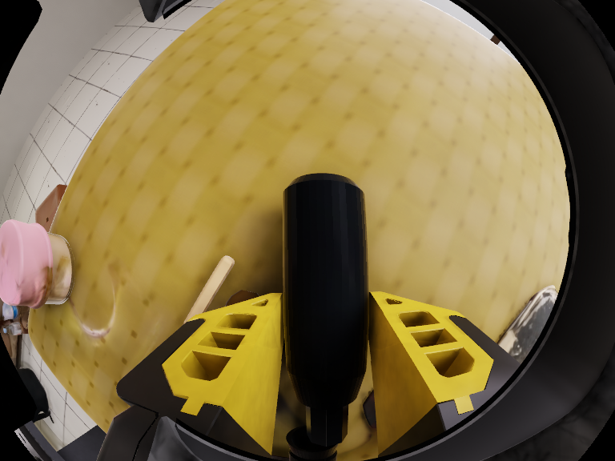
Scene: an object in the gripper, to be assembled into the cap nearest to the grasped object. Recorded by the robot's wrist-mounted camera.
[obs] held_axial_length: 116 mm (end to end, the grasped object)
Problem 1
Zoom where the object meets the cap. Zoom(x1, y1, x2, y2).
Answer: zoom(200, 241, 420, 461)
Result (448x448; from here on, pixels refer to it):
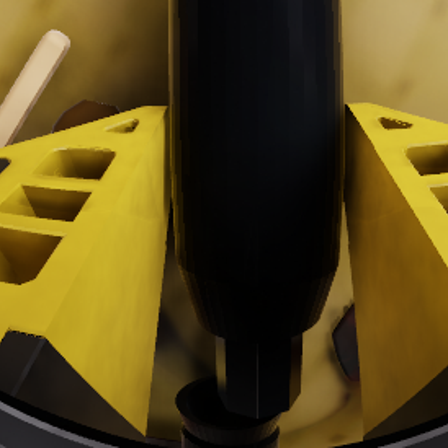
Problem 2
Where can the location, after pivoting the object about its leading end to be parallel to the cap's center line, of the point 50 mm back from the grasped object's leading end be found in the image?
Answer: (264,204)
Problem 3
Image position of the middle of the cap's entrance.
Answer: (231,400)
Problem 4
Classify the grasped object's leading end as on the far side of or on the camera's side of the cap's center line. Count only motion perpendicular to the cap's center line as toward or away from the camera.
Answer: camera's side
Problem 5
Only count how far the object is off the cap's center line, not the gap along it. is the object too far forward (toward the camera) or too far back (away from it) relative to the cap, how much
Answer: too far forward, 2.8 mm
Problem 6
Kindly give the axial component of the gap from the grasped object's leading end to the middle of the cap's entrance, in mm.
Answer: 4.4 mm
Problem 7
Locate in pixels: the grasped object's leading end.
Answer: (258,394)
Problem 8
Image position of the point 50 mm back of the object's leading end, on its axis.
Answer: (260,204)
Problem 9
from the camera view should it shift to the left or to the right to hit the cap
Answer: to the left
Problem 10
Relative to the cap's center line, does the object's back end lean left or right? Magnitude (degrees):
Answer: left, 1 degree
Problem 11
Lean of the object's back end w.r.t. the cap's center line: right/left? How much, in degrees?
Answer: left, 1 degree
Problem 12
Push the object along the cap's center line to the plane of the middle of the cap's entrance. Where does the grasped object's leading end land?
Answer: (258,407)
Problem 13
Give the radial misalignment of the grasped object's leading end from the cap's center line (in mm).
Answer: 7.0 mm
